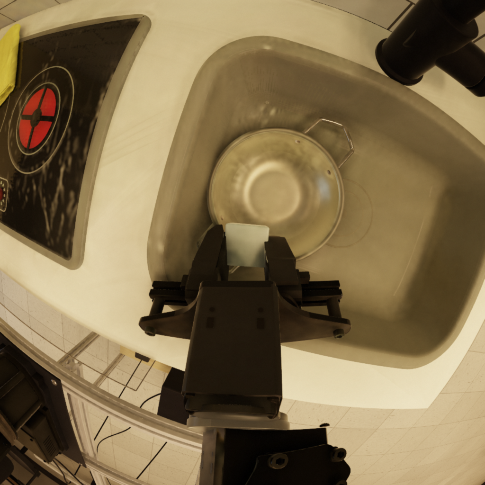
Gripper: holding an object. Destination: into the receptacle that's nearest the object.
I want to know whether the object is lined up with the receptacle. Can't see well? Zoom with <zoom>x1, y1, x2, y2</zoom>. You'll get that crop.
<zoom>90, 90, 390, 390</zoom>
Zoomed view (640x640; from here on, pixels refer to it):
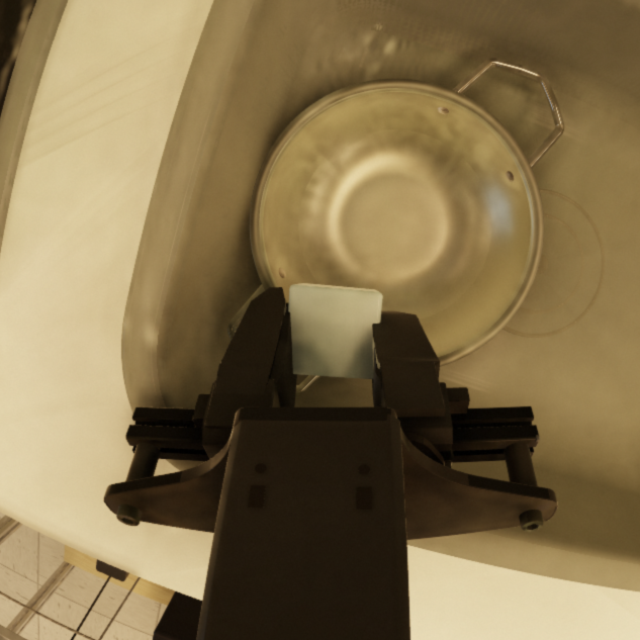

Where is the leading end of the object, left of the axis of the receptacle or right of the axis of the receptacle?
left

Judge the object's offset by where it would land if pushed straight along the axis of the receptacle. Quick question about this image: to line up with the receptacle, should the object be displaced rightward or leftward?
It should be displaced rightward.

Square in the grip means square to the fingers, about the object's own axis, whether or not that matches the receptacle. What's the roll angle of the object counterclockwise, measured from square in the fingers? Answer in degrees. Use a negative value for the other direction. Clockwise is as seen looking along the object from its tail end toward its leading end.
-5

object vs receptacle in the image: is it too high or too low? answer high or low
low

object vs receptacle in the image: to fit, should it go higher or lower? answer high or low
high

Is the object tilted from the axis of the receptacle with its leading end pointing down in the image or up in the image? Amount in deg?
down, 4°

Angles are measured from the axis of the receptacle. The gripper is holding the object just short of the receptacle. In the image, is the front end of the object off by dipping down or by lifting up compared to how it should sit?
down

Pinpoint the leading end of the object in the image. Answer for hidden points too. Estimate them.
(336, 323)

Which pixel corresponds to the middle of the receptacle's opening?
(397, 224)

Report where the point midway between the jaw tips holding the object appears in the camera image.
(334, 321)

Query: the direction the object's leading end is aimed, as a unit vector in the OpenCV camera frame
[0.06, -0.12, 0.99]

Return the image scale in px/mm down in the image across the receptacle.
3.1

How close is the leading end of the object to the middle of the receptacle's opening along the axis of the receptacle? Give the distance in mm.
Unclear when looking along the axis: roughly 0 to 13 mm. A look from the side would settle it.

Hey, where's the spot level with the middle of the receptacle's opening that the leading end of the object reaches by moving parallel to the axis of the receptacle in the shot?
(338, 317)
